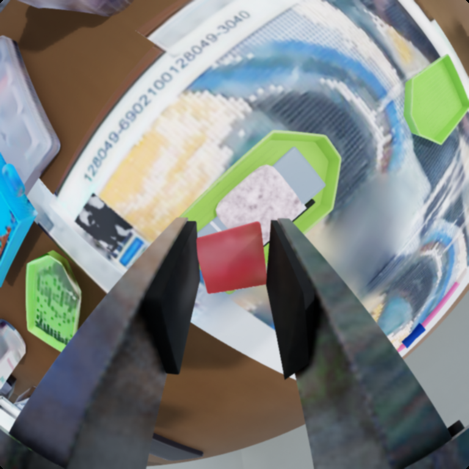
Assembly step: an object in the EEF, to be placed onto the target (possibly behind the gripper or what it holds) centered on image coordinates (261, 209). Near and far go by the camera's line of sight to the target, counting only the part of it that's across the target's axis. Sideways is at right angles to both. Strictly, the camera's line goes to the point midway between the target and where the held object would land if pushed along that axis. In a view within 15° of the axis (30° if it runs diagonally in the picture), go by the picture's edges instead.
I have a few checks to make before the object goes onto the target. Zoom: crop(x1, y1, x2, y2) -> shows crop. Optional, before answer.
crop(50, 110, 320, 380)
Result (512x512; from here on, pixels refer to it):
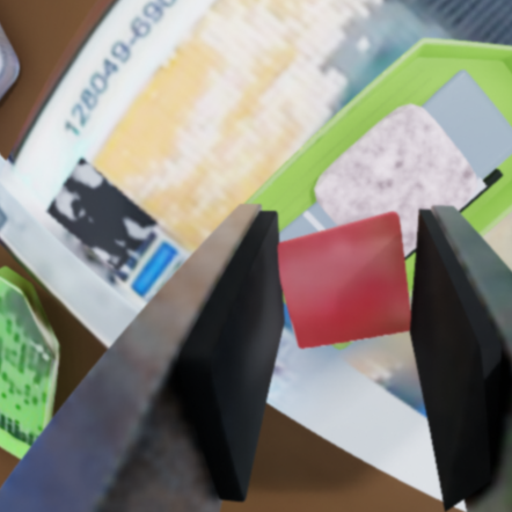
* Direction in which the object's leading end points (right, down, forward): [-0.01, -0.39, 0.92]
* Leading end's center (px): [344, 282]
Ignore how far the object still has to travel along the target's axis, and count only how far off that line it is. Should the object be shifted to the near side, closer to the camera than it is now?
Yes
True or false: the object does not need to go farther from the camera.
True
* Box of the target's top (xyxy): [312, 102, 482, 270]
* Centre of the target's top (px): [401, 189]
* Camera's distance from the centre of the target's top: 10.6 cm
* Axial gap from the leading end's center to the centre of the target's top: 31 mm
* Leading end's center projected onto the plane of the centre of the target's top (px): [335, 230]
